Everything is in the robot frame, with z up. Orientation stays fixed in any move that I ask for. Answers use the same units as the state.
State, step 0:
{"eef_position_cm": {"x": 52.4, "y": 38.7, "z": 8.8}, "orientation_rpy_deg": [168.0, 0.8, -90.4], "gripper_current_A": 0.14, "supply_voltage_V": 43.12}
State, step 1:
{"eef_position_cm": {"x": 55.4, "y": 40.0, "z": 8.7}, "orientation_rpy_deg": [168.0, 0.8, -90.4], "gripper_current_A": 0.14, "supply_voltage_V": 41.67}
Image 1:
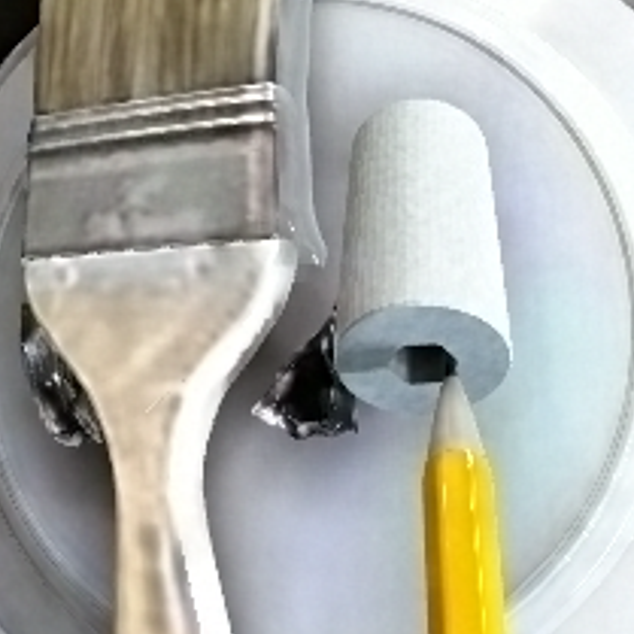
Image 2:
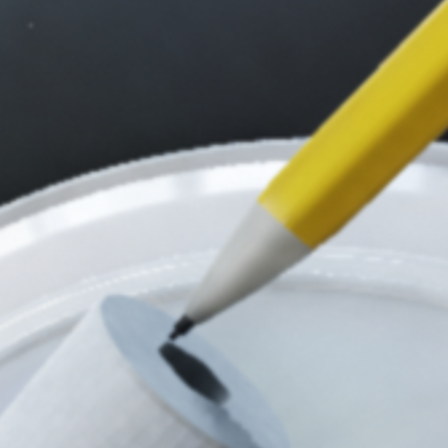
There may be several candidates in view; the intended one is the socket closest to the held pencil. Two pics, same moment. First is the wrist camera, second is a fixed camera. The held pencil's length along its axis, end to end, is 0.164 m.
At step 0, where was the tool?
{"x": 52.4, "y": 38.7, "z": 8.8}
